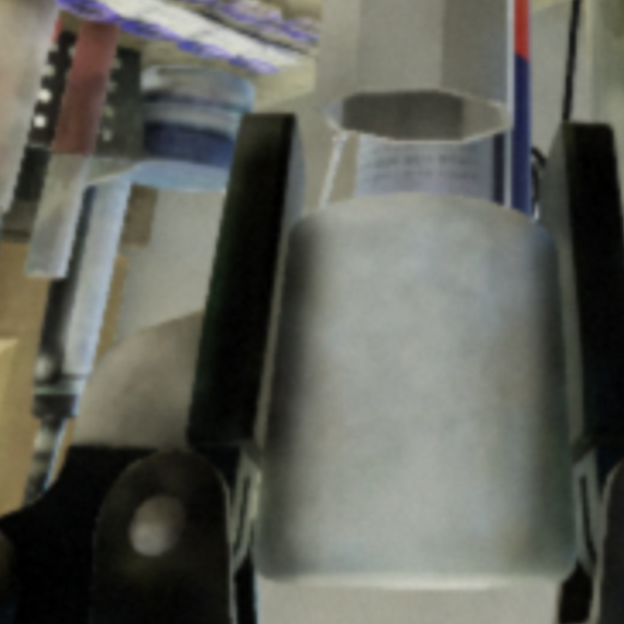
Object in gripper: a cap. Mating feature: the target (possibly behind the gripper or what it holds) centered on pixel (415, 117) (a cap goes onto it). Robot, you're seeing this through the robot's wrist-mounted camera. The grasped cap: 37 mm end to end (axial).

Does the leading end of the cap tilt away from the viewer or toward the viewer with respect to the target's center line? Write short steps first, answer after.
If it were straight, the cap would be seen about 81° from end-on
It's seen about 70° from end-on
Its rear end leans 81 - 70 = 11° toward the viewer, so its leading end points away from the viewer
Answer: Away
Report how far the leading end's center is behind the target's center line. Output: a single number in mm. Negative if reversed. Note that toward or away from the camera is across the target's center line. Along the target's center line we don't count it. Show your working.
Leading end at [422, 240], target at [415, 117]
Gap along the axis ≈ 18.4 mm
Pushed straight on, it lands at [428, 105]
Its miss has a component of 13.1 px toward the viewer
Scale that way ≈ 2.04 px/mm
Offset = 13.1 / 2.04 = 6.4 mm
Answer: -6.4
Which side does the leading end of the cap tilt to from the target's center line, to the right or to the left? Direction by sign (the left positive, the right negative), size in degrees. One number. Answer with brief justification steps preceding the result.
Leading end at [422, 240]
30 mm back along its center line: [412, 509]
If it were straight, that would be at [409, 509]
The difference has a component of 2.5 px to the right
At about 8.89 px/mm, that's 2.5 / 8.89 = 0.3 mm
Its rear end leans asin(0.3 / 30) = 1° that way, so its leading end points to the left
Answer: 1
